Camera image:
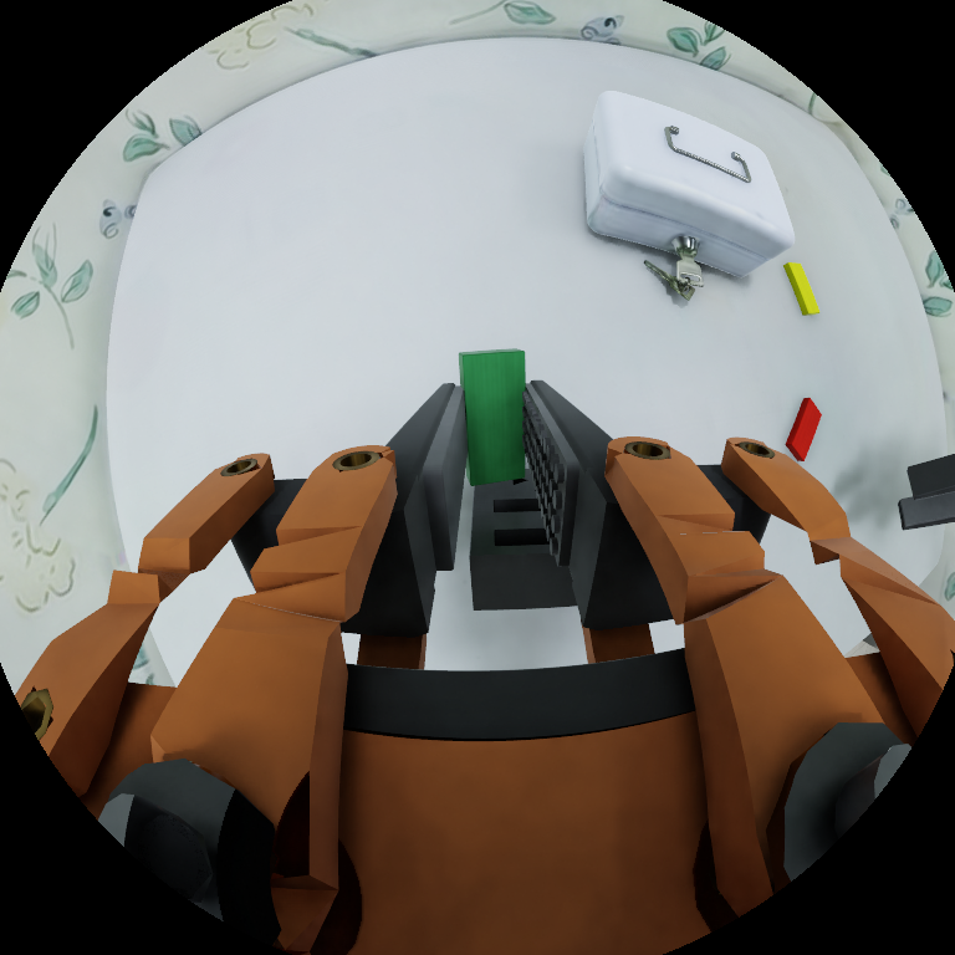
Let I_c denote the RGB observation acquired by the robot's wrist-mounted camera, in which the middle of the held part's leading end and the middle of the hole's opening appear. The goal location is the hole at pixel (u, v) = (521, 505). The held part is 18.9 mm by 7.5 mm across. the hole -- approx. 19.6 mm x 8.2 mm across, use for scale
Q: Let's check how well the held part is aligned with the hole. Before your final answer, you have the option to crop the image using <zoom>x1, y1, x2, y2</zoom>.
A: <zoom>380, 290, 650, 560</zoom>
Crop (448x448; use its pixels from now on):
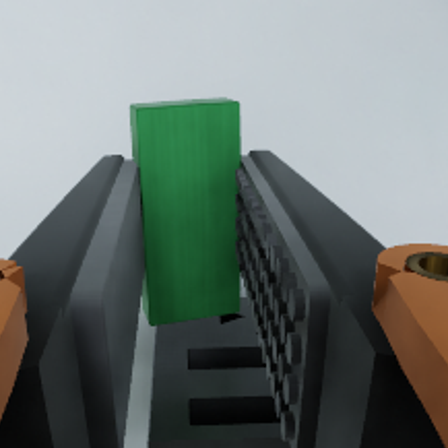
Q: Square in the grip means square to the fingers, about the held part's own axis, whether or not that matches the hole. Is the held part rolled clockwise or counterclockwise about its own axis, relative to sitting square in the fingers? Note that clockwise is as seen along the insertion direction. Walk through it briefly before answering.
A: Across its leading end, its midline runs from (146, 319) to (234, 305)
Square in the fingers, that would run from (145, 313) to (237, 310)
So it's rolled about 14° counterclockwise
Answer: counterclockwise
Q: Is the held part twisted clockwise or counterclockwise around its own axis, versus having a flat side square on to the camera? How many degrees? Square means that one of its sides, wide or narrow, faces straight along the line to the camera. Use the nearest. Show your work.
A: Across its leading end, its midline runs from (146, 319) to (234, 305)
Square to the camera, that would run from (145, 313) to (237, 310)
So it's rolled about 15° counterclockwise
Answer: counterclockwise, 15°
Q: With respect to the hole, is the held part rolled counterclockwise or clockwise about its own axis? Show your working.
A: Across its leading end, its midline runs from (146, 319) to (234, 305)
Matched to the hole, that would run from (145, 313) to (237, 310)
So it's rolled about 15° counterclockwise
Answer: counterclockwise
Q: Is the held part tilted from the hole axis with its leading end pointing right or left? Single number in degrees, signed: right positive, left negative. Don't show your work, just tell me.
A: 0
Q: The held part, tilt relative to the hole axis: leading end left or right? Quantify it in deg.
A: 0°
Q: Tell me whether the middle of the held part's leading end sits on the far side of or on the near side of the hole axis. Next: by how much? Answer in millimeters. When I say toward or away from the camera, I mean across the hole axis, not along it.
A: far side, 3.2 mm
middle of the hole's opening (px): (234, 357)
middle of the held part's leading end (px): (191, 312)
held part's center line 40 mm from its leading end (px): (184, 115)
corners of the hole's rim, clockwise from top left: (187, 348), (278, 345), (284, 366), (187, 369)
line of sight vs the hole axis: 57°
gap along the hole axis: 8.9 mm
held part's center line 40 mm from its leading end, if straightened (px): (186, 115)
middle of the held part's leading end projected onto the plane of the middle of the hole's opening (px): (192, 349)
